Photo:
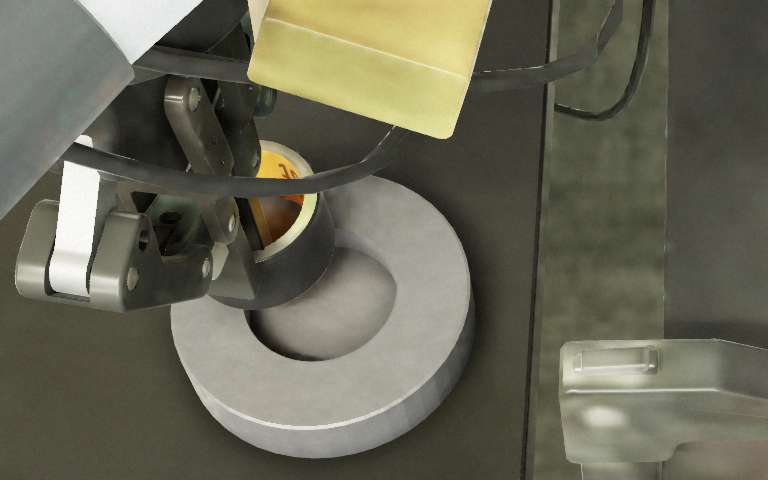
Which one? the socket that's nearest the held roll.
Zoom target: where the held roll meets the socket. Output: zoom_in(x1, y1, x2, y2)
zoom_in(50, 40, 460, 450)
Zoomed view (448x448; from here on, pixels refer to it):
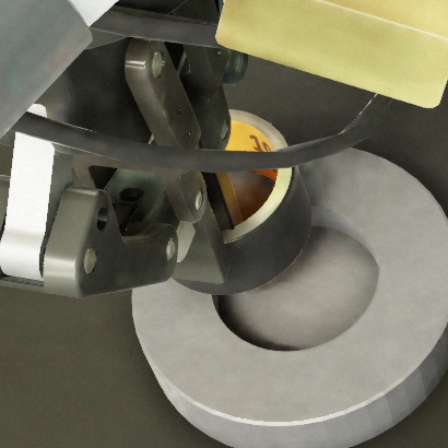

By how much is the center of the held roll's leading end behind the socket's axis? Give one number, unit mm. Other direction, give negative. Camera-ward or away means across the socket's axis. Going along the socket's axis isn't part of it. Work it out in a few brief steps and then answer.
Bottom at (231, 225), socket at (293, 276)
Gap along the axis ≈ 1.5 mm
Pushed straight in, it lands at (232, 228)
Its miss has a component of 64.5 px away from the viewer
Scale that way ≈ 2.89 px/mm
Offset = 64.5 / 2.89 = 22.3 mm
=> 22.3

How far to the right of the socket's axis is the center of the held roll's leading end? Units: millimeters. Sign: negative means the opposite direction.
-12.0

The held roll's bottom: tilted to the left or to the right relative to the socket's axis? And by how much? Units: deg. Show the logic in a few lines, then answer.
Bottom at (231, 225)
10 mm back along its center line: (223, 206)
If it were straight, that would be at (224, 206)
The difference has a component of 0.7 px to the left
At about 3.56 px/mm, that's 0.7 / 3.56 = 0.2 mm
Its back end leans asin(0.2 / 10) = 1° that way, so its bottom points to the right
=> Right, 1 degree
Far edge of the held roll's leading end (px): (211, 164)
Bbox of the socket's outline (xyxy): [210, 205, 378, 350]
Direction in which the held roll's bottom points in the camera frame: [0.16, 0.56, 0.81]
